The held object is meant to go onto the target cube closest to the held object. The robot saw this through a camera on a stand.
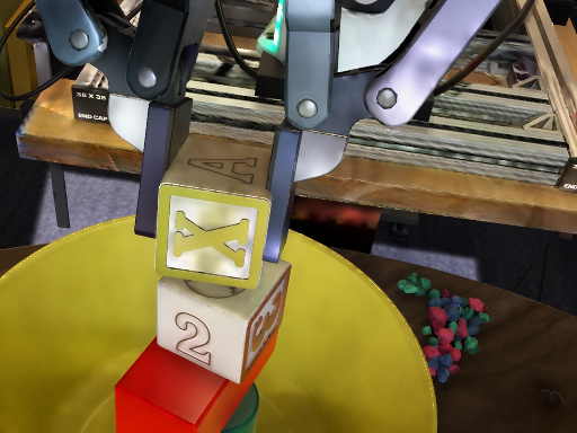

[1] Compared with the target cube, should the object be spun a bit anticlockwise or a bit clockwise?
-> clockwise

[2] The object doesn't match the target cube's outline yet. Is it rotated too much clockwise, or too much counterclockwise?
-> It's rotated too much counterclockwise.

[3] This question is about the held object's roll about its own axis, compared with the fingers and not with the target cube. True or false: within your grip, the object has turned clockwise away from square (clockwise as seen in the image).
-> False

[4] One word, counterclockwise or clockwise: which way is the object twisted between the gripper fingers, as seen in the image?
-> counterclockwise

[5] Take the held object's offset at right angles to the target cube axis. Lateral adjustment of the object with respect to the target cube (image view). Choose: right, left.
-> Right

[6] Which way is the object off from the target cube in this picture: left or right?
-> left

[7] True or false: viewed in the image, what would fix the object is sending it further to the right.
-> True

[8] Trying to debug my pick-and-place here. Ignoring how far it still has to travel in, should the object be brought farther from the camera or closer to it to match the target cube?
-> Closer

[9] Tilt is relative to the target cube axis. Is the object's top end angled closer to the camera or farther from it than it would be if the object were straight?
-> It's angled farther from the camera.

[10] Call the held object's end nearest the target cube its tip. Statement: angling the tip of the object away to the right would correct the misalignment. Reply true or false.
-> true
